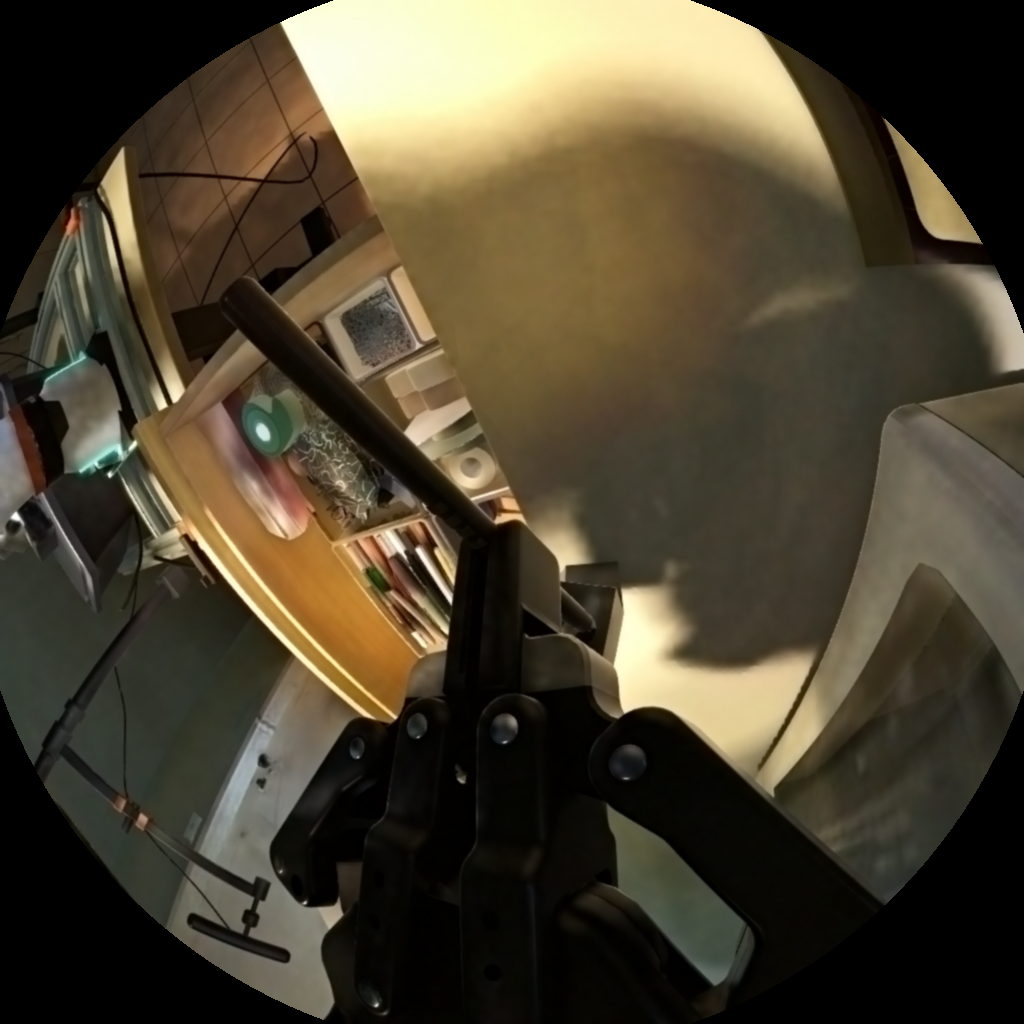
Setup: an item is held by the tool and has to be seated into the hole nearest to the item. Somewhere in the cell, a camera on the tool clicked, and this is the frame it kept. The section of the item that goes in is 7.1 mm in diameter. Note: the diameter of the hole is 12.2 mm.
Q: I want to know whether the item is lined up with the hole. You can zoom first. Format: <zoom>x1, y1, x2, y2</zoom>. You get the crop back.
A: <zoom>540, 590, 640, 690</zoom>
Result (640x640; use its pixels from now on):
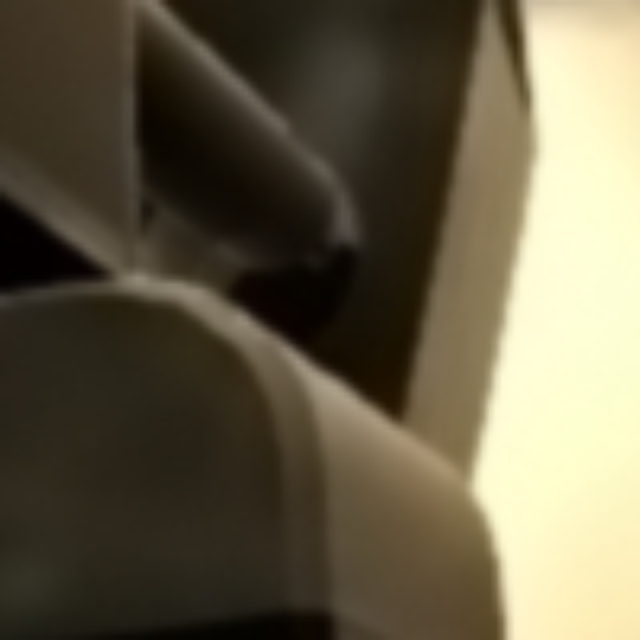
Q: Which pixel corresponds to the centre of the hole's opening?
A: x=247, y=256
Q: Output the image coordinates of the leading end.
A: x=325, y=253
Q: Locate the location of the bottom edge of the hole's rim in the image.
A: x=254, y=365
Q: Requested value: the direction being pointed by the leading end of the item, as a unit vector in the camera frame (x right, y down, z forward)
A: [0.53, 0.57, 0.63]
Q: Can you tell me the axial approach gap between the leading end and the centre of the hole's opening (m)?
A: 0.0028 m
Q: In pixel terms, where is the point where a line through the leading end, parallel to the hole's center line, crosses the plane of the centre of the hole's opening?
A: x=333, y=265
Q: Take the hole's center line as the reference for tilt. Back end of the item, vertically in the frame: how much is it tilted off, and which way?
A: 8.1°, up
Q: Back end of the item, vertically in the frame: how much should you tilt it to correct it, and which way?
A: 8.1°, down
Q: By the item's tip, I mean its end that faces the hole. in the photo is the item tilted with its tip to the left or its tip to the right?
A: right
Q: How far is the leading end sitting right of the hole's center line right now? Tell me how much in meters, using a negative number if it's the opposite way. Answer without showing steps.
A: +0.0046
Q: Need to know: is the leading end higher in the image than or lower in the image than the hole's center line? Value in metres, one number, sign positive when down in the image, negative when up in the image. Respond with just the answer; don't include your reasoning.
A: +0.0011
